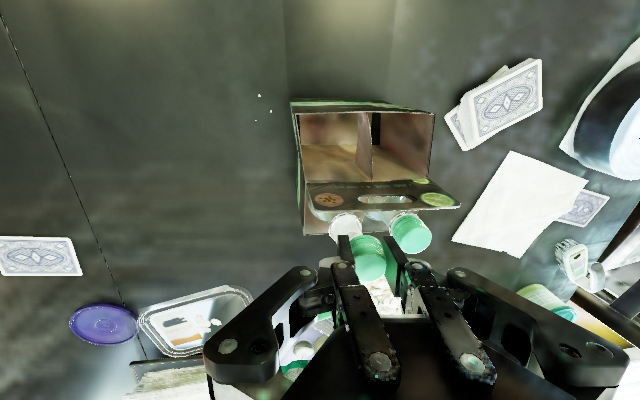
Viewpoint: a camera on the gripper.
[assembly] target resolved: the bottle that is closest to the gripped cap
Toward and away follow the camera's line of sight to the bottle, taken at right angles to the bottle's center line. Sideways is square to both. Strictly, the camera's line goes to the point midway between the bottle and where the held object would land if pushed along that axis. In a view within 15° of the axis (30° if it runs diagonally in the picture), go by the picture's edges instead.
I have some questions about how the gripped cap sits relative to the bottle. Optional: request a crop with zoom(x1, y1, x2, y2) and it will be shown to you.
zoom(320, 190, 420, 290)
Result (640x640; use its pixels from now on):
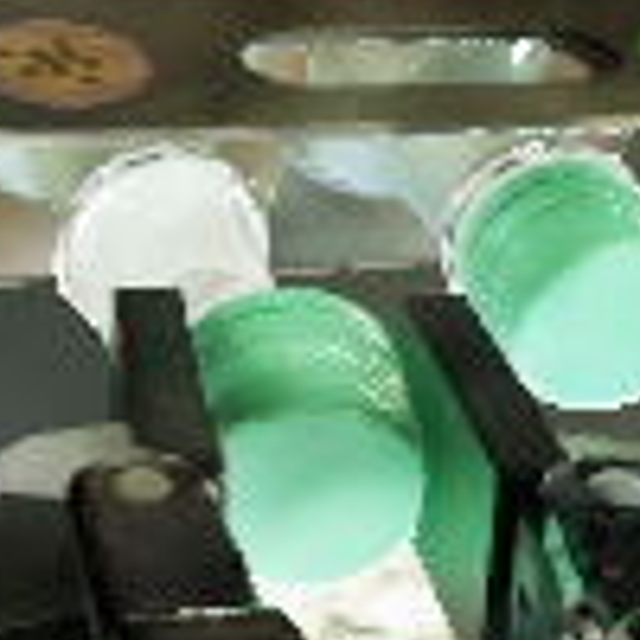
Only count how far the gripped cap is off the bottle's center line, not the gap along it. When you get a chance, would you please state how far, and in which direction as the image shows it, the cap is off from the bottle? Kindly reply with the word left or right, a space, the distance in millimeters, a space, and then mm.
right 5.8 mm
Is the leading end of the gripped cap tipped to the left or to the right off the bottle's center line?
Right
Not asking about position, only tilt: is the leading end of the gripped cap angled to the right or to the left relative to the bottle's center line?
Right
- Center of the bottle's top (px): (199, 330)
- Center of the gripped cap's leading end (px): (279, 380)
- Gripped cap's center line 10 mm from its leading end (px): (292, 444)
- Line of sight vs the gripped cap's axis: 41°
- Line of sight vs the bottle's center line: 40°
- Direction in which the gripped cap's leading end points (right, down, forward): [0.01, -0.49, 0.87]
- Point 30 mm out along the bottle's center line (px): (279, 516)
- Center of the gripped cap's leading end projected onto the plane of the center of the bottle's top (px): (247, 313)
